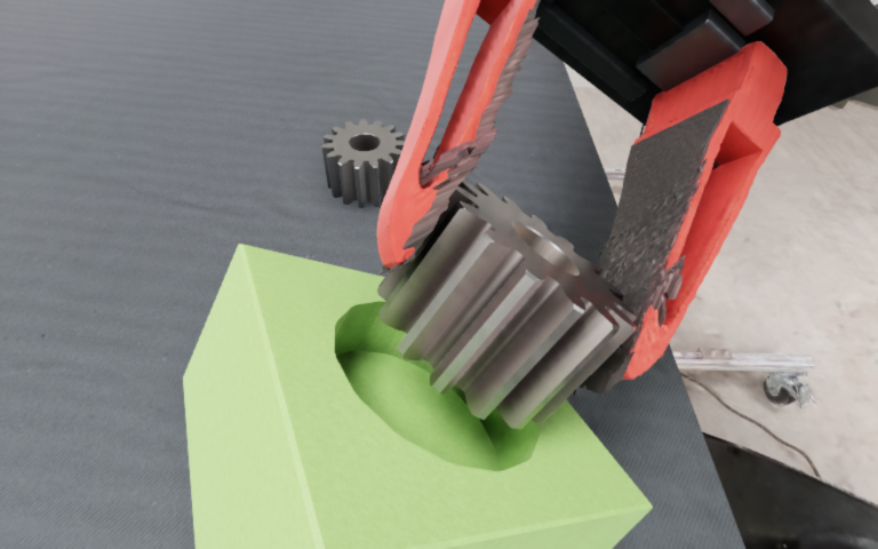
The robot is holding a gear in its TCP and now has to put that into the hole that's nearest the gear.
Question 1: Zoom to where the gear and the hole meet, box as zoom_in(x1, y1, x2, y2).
zoom_in(300, 159, 690, 549)
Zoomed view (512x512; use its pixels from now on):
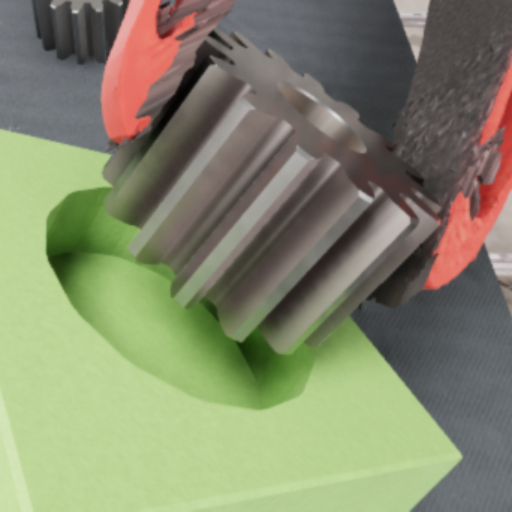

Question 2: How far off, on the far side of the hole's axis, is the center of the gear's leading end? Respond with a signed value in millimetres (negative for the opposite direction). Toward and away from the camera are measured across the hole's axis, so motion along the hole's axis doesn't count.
+2.3

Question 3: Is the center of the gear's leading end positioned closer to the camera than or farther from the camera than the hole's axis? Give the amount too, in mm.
2.3 mm farther

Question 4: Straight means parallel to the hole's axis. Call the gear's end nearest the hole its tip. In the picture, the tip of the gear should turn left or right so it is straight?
right

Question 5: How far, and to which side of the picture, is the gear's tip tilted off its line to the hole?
5° to the left

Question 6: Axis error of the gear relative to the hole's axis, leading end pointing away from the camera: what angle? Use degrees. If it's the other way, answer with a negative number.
+1

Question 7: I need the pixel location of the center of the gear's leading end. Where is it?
(217, 241)

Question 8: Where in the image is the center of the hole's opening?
(185, 281)

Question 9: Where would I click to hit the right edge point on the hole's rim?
(312, 370)

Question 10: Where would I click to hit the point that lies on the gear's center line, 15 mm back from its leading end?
(276, 171)

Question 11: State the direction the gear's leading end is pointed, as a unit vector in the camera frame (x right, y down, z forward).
[-0.56, 0.74, 0.37]

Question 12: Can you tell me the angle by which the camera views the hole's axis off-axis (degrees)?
60

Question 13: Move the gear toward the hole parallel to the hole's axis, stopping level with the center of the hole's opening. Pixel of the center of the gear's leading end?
(193, 278)

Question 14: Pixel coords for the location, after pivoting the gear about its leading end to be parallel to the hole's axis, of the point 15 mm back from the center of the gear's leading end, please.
(268, 165)
